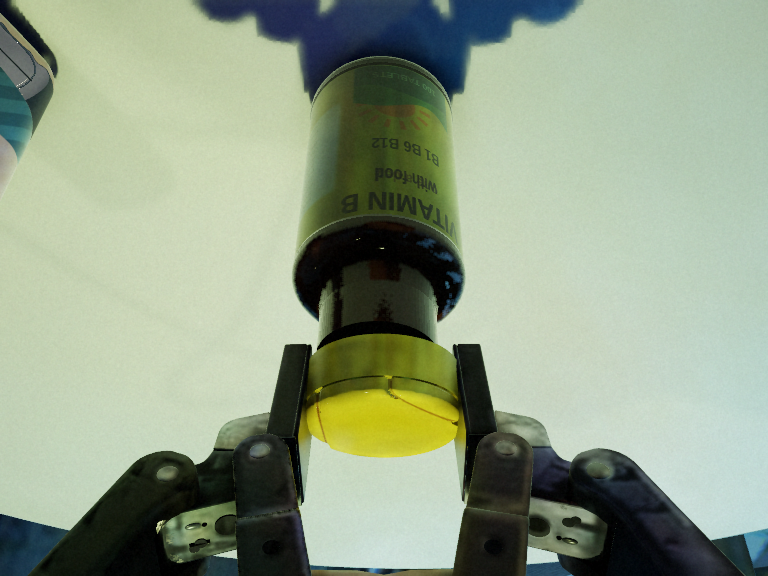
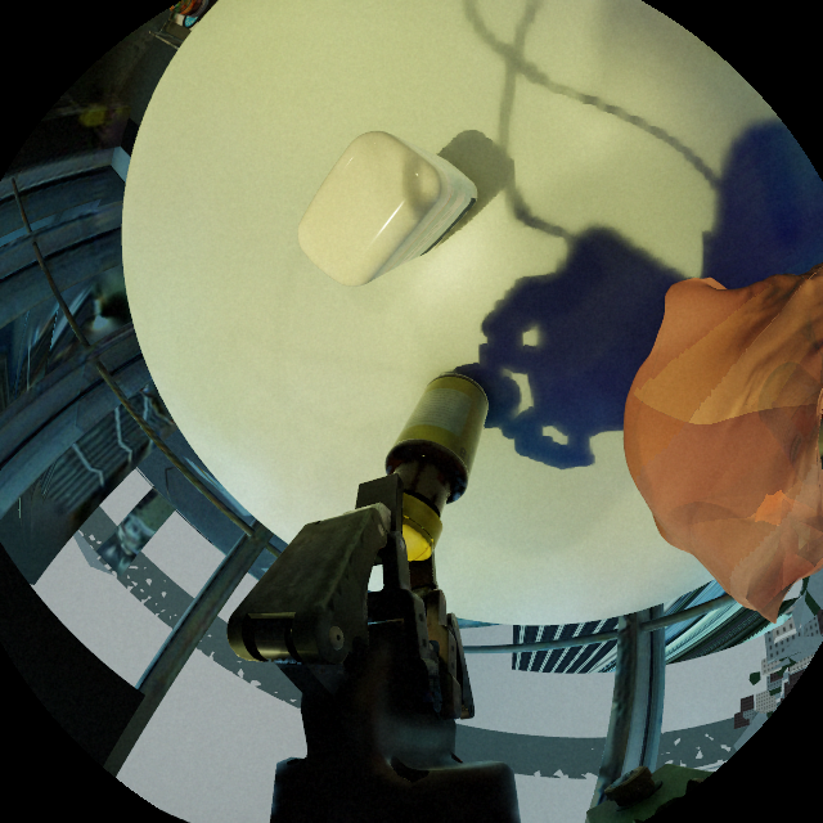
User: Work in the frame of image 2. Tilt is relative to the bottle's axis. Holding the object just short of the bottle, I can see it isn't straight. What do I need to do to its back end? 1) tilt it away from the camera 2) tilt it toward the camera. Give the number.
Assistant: 2
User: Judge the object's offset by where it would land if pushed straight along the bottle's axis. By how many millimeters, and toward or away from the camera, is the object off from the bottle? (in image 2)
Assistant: 2.0 mm away from the camera.
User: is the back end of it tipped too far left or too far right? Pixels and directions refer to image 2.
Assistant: left
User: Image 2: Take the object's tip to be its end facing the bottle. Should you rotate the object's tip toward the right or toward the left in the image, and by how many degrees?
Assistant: Toward the left, 5.1°
